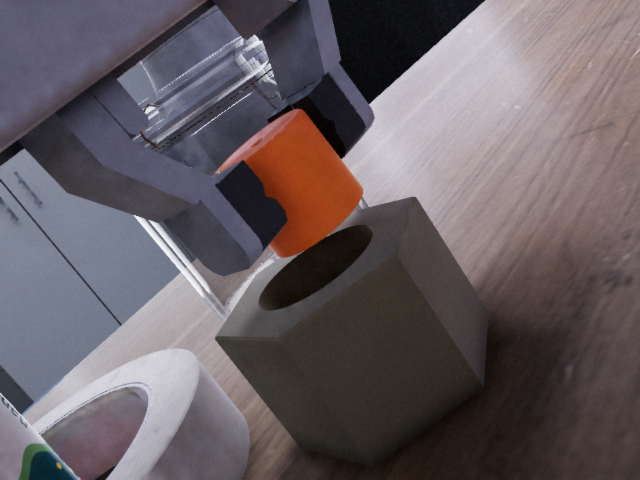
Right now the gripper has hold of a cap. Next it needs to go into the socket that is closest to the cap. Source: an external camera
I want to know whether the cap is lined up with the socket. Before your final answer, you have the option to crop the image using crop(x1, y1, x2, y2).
crop(180, 70, 490, 380)
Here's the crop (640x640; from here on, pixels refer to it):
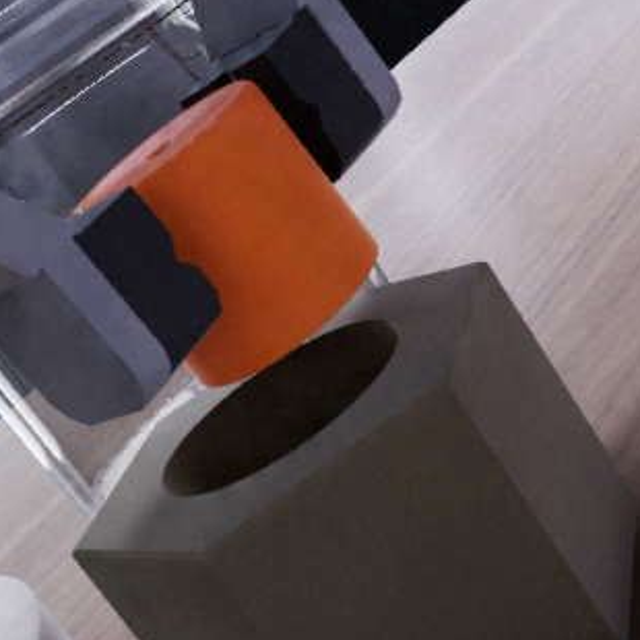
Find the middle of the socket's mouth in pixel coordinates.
[278, 404]
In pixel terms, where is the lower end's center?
[287, 311]
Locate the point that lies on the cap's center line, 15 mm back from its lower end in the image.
[208, 213]
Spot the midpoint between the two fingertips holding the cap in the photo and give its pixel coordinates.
[259, 267]
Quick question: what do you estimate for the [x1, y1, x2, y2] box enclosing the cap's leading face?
[198, 238, 379, 388]
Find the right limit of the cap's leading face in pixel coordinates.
[375, 240]
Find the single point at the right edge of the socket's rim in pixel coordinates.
[394, 323]
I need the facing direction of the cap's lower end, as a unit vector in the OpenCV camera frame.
[0.60, 0.74, 0.30]
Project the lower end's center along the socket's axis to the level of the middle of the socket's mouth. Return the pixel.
[318, 357]
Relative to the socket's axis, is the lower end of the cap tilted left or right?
Right
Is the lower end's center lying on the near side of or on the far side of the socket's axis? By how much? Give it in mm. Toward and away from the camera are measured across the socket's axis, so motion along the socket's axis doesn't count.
6.4 mm to the far side
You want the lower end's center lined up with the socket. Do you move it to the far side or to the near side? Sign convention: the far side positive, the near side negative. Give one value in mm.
-6.4
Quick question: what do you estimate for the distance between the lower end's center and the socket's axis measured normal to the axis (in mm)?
9.5
